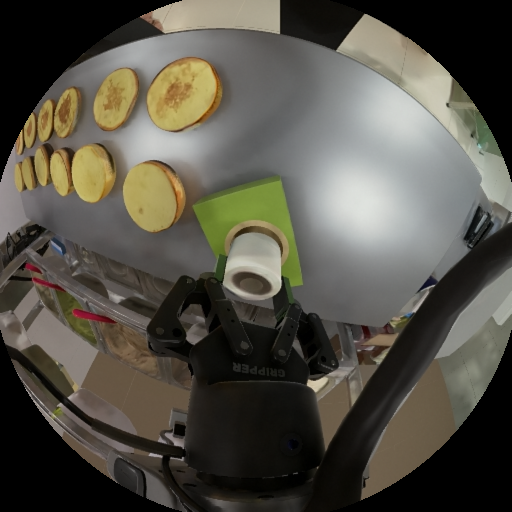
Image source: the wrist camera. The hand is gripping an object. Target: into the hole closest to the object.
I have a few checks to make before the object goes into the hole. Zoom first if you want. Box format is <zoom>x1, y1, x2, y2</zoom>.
<zoom>200, 190, 320, 310</zoom>
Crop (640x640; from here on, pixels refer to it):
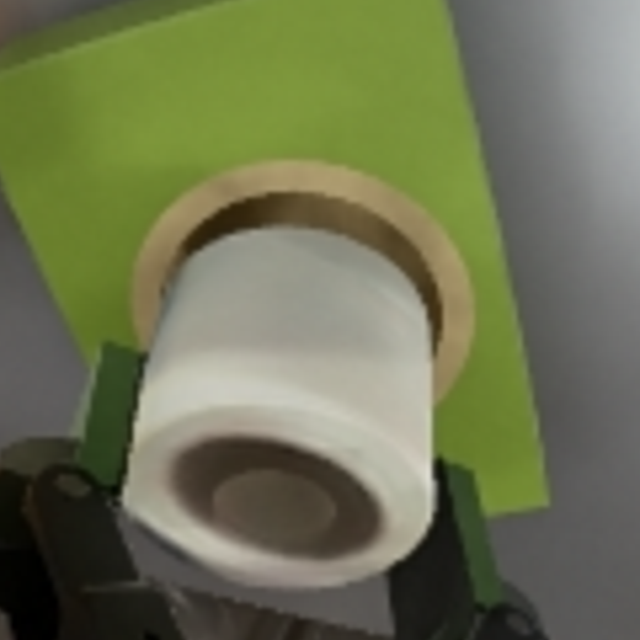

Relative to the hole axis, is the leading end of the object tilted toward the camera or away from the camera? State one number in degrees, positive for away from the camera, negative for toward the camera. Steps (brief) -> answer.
Leading end at [293, 331]
30 mm back along its center line: [281, 438]
If it were straight, that would be at [277, 419]
The difference has a component of 19.7 px away from the camera
At about 4.01 px/mm, that's 19.7 / 4.01 = 4.9 mm
Its rear end leans asin(4.9 / 30) = 9° that way, so its leading end points toward the camera
Final answer: -9
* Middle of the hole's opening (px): [300, 319]
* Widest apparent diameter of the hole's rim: 283 px
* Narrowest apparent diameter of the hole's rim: 236 px
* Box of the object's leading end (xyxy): [160, 224, 428, 420]
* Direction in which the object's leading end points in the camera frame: [0.07, -0.70, 0.71]
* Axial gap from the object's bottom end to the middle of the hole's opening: 6.2 mm
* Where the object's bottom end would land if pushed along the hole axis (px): [296, 315]
